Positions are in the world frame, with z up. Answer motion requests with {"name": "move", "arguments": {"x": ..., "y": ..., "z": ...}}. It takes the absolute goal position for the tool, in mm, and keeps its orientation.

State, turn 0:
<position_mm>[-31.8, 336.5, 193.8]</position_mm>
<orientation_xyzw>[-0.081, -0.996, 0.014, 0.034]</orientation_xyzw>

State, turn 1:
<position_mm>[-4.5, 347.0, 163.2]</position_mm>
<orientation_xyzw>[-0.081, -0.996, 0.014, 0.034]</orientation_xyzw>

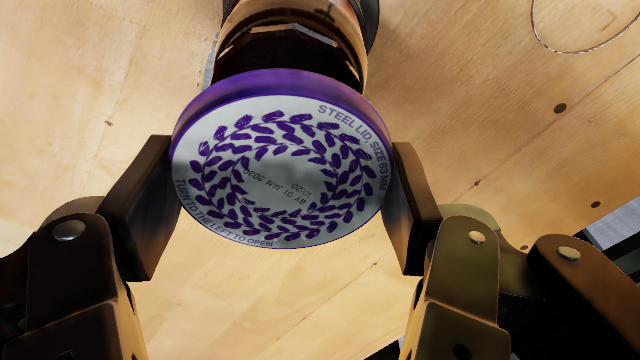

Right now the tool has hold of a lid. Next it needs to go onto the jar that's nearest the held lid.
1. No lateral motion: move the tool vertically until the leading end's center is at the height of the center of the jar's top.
{"name": "move", "arguments": {"x": -4.5, "y": 347.0, "z": 126.1}}
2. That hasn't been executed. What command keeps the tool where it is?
{"name": "move", "arguments": {"x": -4.5, "y": 347.0, "z": 163.2}}
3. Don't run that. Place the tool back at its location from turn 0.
{"name": "move", "arguments": {"x": -31.8, "y": 336.5, "z": 193.8}}
